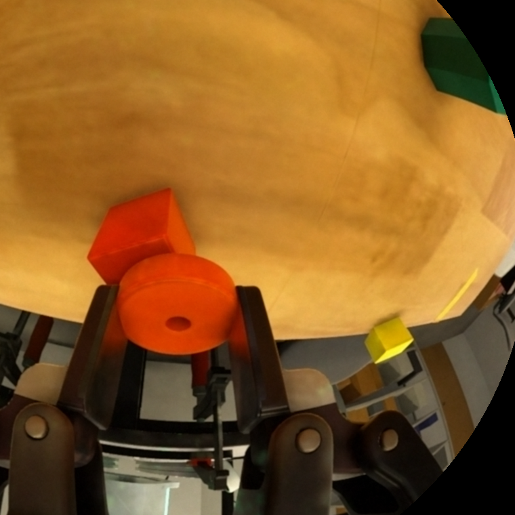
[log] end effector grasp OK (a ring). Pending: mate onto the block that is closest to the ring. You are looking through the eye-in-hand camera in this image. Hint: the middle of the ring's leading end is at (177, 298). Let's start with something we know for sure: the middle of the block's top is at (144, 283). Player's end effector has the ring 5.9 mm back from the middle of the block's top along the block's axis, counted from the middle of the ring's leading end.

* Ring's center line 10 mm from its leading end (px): (176, 324)
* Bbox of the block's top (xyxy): [84, 234, 199, 316]
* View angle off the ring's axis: 48°
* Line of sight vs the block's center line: 48°
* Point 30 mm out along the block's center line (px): (131, 367)
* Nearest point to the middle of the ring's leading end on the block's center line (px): (142, 296)
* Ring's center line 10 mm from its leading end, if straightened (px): (176, 325)
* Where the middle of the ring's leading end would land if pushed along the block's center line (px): (178, 285)
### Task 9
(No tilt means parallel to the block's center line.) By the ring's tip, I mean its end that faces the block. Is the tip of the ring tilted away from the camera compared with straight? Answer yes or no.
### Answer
yes
